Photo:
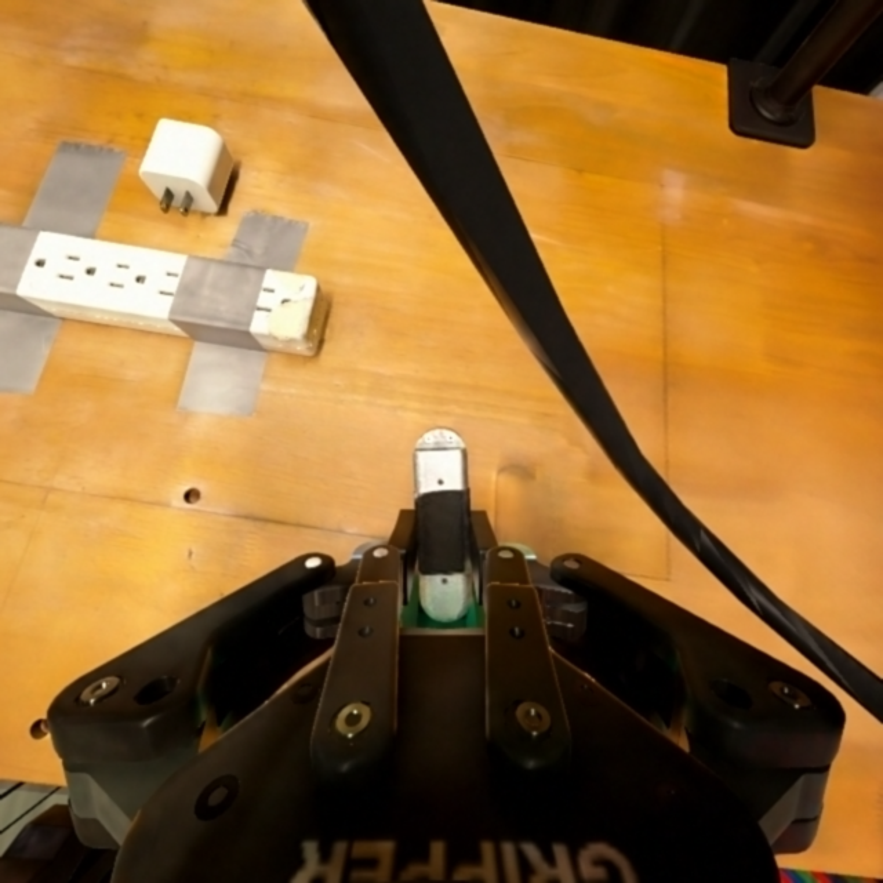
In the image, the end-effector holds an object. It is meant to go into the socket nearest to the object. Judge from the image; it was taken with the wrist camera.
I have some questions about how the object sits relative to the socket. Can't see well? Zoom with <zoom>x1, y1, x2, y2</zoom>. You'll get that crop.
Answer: <zoom>290, 400, 620, 730</zoom>
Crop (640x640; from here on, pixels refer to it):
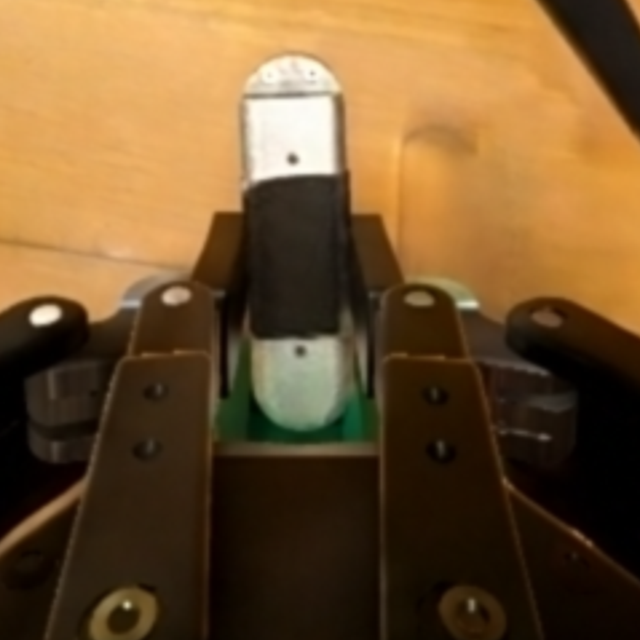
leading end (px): [304, 404]
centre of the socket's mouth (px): [305, 407]
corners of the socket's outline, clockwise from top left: [253, 357], [356, 372], [365, 466], [244, 449]
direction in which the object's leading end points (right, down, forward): [0.04, 0.99, 0.14]
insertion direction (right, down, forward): [-0.17, 0.92, 0.35]
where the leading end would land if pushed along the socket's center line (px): [302, 415]
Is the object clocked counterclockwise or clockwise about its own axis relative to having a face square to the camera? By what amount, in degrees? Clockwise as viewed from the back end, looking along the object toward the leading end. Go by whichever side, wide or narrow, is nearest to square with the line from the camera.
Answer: clockwise, 1 deg
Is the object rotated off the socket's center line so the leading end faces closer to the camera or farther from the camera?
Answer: closer
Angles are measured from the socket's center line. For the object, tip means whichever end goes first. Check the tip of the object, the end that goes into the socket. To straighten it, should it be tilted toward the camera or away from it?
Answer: Away from it
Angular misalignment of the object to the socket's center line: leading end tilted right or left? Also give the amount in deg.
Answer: right, 14 deg
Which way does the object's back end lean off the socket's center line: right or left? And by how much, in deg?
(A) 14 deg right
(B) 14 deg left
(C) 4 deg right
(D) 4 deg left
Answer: B
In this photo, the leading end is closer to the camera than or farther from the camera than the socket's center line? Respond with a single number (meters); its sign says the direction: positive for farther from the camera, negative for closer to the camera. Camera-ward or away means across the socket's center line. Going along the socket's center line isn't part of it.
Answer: -0.0028
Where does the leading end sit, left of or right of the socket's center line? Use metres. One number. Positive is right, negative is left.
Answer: -0.0003
